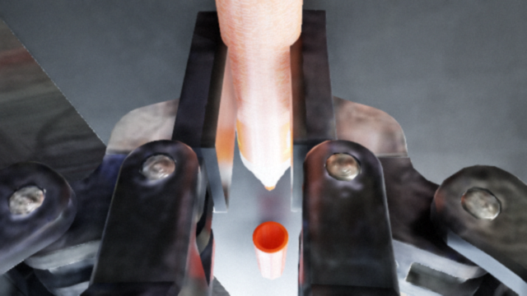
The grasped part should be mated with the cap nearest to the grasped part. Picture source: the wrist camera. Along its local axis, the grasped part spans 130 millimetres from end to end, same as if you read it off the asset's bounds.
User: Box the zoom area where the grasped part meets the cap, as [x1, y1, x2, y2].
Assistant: [140, 66, 370, 296]
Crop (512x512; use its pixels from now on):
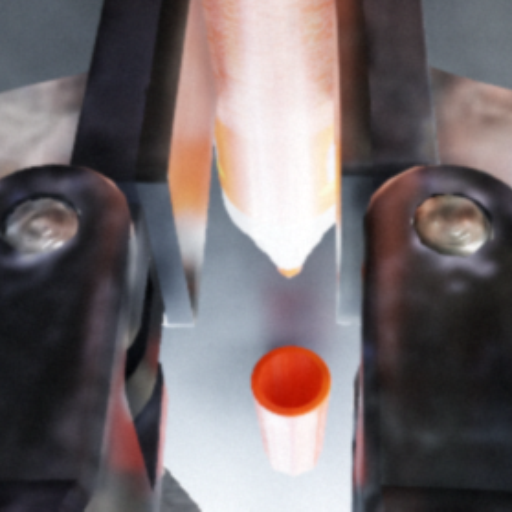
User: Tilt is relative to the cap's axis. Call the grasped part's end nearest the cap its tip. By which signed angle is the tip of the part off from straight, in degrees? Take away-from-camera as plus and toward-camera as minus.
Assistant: +10°
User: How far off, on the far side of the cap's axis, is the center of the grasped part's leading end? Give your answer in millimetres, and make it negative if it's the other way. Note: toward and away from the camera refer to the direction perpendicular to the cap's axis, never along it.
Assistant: -4.6
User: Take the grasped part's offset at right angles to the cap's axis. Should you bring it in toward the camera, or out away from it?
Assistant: Out away from it
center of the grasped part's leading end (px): [289, 273]
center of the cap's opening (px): [290, 379]
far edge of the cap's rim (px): [290, 352]
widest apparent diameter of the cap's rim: 64 px
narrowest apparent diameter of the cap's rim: 55 px
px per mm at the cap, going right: 5.6
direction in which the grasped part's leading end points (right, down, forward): [0.04, 0.50, 0.87]
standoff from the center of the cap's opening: 39.2 mm
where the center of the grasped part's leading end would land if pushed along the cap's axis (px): [293, 402]
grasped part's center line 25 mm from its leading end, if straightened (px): [286, 162]
